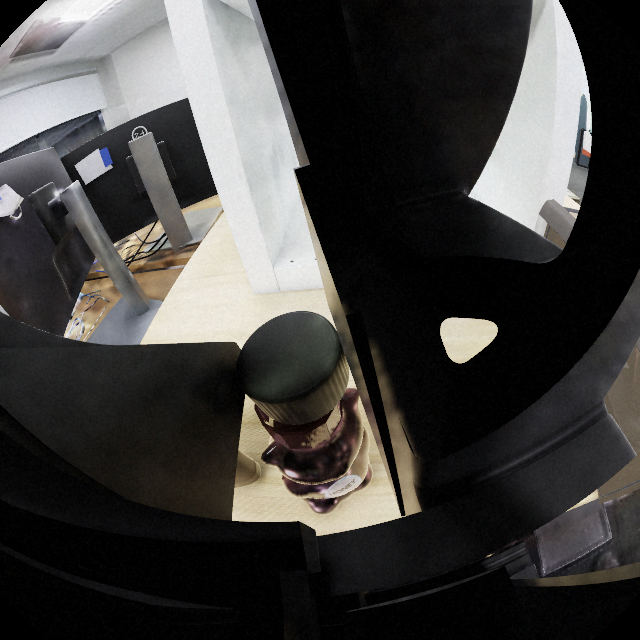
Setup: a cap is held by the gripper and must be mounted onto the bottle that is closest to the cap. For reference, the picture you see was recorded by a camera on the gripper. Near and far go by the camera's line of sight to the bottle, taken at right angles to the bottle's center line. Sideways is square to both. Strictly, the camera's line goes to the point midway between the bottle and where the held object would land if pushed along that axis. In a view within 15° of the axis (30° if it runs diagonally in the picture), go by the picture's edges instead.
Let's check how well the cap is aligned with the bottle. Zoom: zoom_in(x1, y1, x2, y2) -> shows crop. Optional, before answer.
zoom_in(200, 250, 390, 440)
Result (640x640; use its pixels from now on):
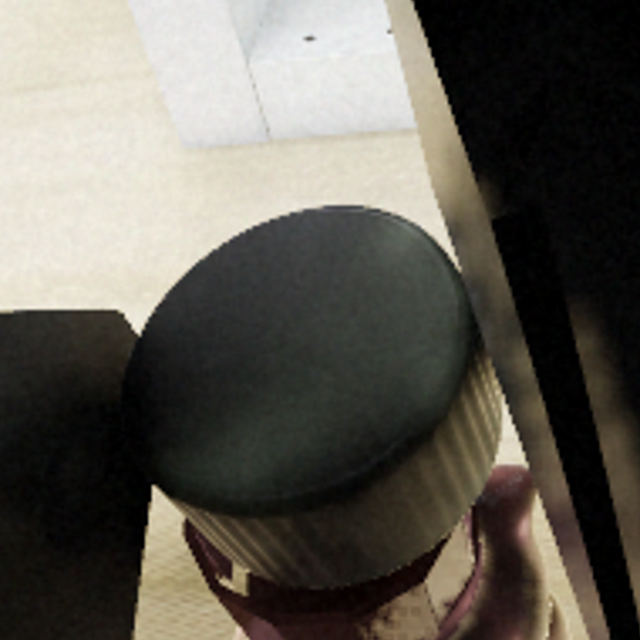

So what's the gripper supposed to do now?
Swing the cap's upper end 8 deg to the right and 3 deg further from the camera, pivoting on its bottom. Shift the cap 5 mm to the left and 4 mm nearer to the camera. Then push it straight on.
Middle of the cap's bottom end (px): (339,430)
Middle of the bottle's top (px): (318,493)
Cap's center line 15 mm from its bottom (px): (295,365)
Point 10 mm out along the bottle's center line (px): (298,449)
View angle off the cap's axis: 32 deg
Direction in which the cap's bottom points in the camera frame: [0.25, 0.60, 0.76]
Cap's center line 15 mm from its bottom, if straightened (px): (310,352)
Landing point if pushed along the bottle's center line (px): (348,454)
